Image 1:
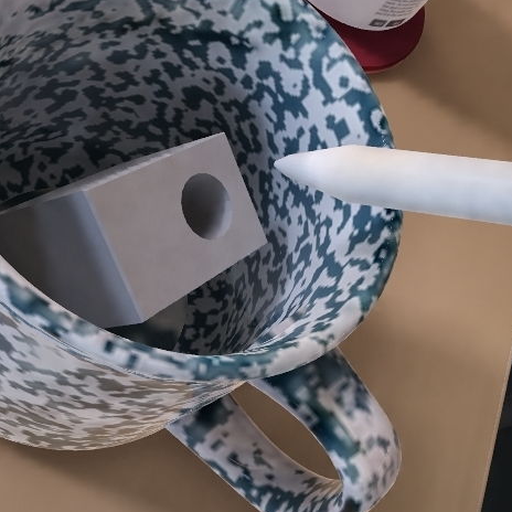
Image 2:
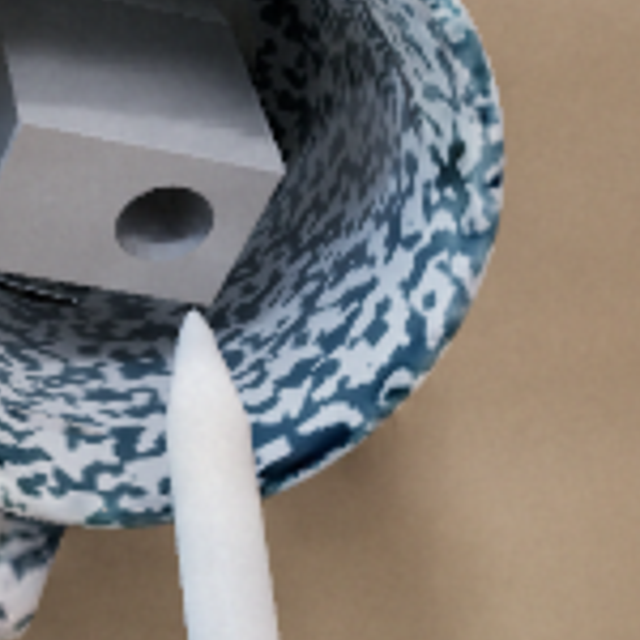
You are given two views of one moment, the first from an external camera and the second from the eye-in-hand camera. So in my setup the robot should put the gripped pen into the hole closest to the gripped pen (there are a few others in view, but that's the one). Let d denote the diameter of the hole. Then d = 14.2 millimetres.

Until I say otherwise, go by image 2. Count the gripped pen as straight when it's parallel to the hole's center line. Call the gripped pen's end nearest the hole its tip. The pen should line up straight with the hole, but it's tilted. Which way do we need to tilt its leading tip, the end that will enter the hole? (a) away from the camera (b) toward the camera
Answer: a

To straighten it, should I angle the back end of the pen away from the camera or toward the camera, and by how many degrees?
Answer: Toward the camera, 18 degrees

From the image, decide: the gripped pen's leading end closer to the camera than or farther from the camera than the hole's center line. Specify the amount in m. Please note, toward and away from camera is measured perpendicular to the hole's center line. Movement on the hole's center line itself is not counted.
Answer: 0.0063 m closer

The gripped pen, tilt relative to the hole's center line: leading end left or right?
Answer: Right

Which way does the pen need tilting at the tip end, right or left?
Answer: Left
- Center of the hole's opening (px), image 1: (207, 206)
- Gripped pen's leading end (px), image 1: (275, 164)
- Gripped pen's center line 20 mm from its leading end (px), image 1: (370, 176)
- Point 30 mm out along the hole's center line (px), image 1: (318, 179)
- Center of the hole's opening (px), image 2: (164, 224)
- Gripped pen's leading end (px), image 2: (192, 312)
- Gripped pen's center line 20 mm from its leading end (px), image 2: (210, 455)
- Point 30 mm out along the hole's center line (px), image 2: (208, 375)
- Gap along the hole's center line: 0.0243 m
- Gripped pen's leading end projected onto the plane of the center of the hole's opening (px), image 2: (157, 192)
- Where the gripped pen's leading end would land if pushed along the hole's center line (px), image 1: (187, 187)

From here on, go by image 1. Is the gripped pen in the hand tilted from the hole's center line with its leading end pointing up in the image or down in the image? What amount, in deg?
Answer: 18° up
